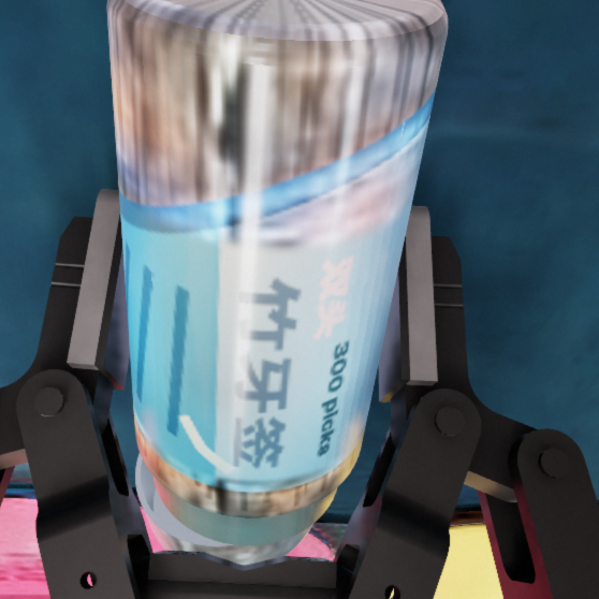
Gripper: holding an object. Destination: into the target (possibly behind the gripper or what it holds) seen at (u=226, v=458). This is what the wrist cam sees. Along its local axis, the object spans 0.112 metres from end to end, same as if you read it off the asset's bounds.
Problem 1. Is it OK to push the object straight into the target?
Not yet. Tilt the object's tail end 10 deg to the left, pivoting on its leading end. Shift the object 5.0 mm to the left and 10.0 mm further from the camera. Then guide it straight in.
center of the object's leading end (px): (247, 460)
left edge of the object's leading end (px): (152, 474)
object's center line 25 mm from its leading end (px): (251, 390)
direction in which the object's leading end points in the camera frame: [-0.07, 0.79, 0.61]
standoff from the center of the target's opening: 11.1 mm
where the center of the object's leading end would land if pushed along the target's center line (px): (252, 484)
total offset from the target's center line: 11.2 mm
